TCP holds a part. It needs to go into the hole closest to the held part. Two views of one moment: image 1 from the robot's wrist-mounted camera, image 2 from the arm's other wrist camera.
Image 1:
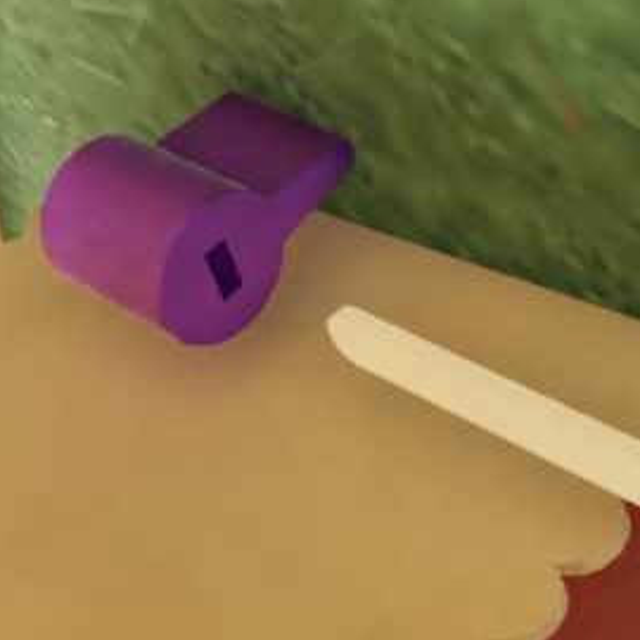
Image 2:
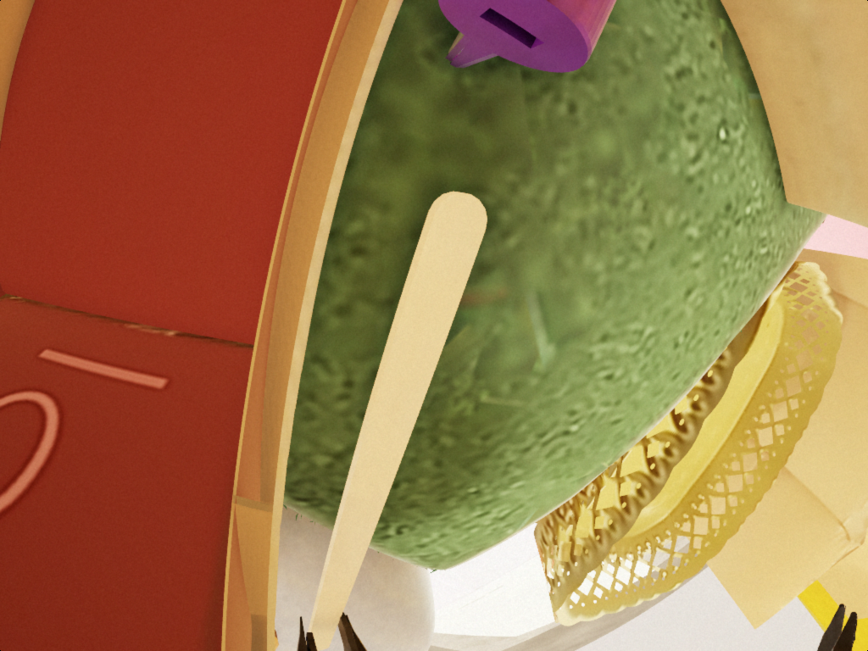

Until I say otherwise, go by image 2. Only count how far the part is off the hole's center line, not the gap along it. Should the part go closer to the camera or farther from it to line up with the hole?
Farther

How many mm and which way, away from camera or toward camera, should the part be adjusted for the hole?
0.7 mm away from the camera.

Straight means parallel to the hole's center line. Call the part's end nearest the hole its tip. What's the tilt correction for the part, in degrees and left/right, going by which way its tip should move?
7° right

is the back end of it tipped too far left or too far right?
right

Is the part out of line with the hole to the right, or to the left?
right

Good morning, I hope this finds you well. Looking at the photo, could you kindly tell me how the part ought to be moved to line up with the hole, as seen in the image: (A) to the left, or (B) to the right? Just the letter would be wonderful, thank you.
A
